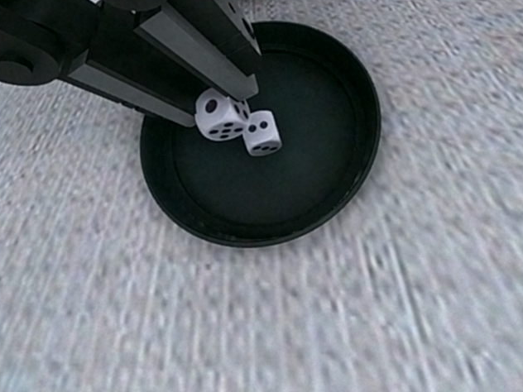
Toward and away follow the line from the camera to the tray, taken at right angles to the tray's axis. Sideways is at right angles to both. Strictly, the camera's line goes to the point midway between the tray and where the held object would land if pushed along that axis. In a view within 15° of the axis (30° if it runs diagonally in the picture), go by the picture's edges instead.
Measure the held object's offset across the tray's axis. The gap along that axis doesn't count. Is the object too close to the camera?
Yes.

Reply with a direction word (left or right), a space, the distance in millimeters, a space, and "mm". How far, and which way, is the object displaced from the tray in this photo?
left 7 mm

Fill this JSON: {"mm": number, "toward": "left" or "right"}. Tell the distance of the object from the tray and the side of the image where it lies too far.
{"mm": 7, "toward": "left"}

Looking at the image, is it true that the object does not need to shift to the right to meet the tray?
No

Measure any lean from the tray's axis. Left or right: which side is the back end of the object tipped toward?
Left

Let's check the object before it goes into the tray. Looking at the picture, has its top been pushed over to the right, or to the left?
Left
